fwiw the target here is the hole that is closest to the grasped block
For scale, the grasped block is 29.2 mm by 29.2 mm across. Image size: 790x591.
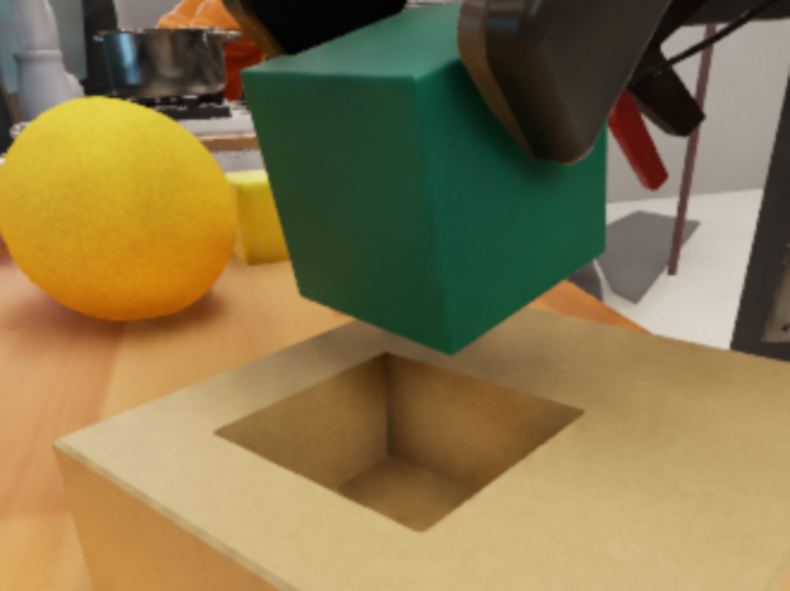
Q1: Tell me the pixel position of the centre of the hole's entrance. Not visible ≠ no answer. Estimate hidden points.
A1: (399, 421)

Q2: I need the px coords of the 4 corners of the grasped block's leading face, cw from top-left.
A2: (298, 298), (444, 217), (608, 253), (451, 359)

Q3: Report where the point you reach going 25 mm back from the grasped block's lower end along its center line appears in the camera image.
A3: (420, 75)

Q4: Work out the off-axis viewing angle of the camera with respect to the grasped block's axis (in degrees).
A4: 64°

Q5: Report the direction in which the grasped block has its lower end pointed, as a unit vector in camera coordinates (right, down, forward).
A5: [0.19, 0.78, 0.60]

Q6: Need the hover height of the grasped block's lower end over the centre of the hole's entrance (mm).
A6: 11.8 mm

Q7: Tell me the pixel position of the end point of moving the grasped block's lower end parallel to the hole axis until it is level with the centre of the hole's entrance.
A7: (446, 358)

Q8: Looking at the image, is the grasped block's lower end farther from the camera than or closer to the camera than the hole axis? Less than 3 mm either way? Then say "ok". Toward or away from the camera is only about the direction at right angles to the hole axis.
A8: farther

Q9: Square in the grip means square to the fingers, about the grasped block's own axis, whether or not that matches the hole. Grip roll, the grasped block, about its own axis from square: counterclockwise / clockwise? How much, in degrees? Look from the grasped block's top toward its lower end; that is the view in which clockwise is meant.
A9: clockwise, 6°

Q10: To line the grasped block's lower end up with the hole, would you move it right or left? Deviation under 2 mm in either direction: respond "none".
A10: left

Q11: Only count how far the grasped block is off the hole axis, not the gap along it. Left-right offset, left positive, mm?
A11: -5.9 mm

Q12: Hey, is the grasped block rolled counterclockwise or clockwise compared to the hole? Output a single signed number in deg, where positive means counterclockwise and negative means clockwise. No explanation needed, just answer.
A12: -8

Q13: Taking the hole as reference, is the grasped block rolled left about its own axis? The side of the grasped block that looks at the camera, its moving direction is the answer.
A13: yes

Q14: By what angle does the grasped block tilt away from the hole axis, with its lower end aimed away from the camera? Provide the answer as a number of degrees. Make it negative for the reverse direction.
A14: 10

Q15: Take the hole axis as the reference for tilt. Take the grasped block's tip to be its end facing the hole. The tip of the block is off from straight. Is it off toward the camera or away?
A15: away
